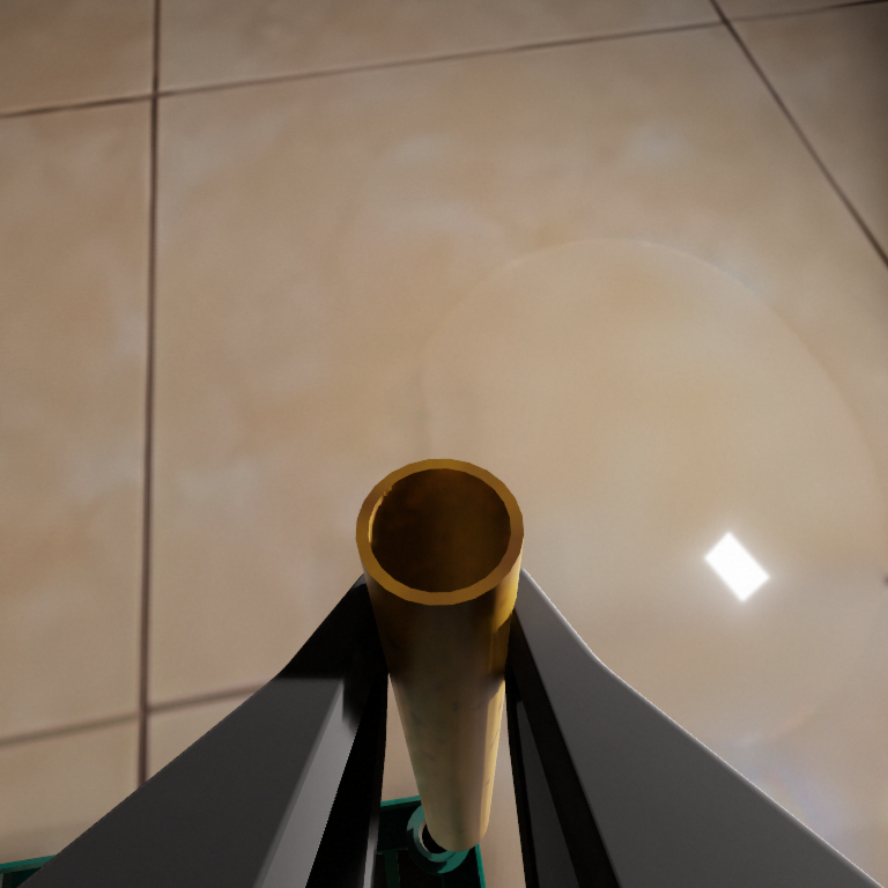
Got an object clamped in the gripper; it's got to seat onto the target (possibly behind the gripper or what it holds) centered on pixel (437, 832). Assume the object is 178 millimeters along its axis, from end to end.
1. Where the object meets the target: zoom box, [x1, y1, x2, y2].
[380, 740, 520, 880]
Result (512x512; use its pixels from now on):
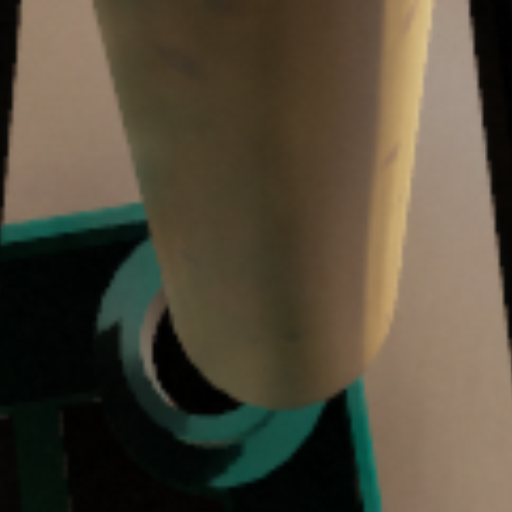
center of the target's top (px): (207, 340)
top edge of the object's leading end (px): (280, 154)
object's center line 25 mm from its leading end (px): (277, 218)
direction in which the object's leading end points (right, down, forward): [0.03, 0.59, 0.80]
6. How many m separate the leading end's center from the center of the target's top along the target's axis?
Can't tell exactly from nearly end-on: probably 0.0120 to 0.0400 m. A look from the side would help.
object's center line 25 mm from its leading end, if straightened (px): (280, 260)
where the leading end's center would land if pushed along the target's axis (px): (281, 289)
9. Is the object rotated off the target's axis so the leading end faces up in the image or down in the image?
down
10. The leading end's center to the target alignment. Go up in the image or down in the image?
down
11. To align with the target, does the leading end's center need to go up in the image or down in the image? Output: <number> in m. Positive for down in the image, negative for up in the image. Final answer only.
+0.0040
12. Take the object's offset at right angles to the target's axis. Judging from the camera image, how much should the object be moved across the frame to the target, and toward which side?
6.7 mm toward the left
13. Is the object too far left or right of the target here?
right
